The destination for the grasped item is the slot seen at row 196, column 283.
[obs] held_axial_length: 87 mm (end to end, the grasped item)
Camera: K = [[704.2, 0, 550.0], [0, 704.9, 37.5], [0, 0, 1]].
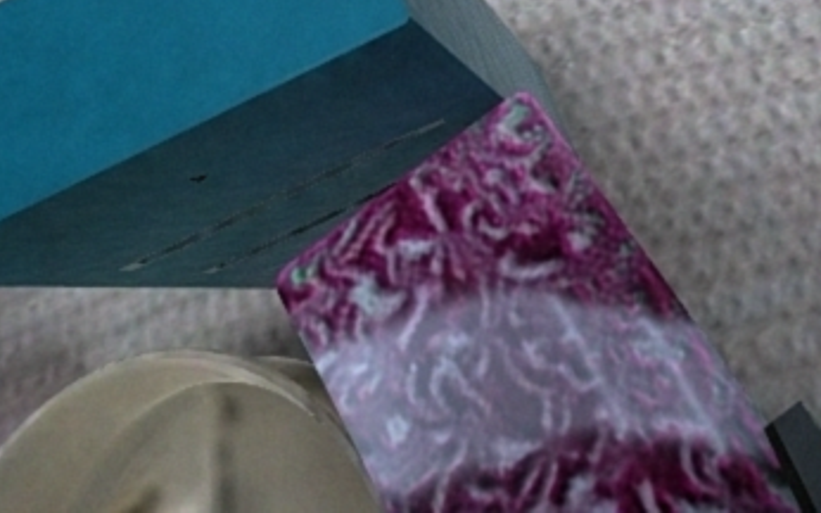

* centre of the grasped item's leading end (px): (398, 181)
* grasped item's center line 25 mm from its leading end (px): (471, 303)
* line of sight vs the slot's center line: 71.5°
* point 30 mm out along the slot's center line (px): (323, 366)
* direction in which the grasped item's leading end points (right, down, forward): [-0.56, -0.74, 0.37]
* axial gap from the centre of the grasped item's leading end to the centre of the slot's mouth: 5.7 mm
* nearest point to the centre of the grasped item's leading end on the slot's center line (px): (290, 226)
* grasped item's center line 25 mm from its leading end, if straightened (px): (441, 320)
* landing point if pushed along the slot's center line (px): (389, 152)
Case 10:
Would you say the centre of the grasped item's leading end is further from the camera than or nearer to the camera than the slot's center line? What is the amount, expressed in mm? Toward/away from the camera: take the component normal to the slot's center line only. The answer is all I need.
6.0 mm nearer
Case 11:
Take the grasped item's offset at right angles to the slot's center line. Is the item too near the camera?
Yes
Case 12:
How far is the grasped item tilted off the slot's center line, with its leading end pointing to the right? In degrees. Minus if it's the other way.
-12.2
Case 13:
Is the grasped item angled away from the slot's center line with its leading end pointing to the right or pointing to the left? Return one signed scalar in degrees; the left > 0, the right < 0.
12.2
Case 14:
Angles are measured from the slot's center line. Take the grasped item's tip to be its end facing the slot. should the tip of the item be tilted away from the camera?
no
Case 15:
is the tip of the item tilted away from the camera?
yes
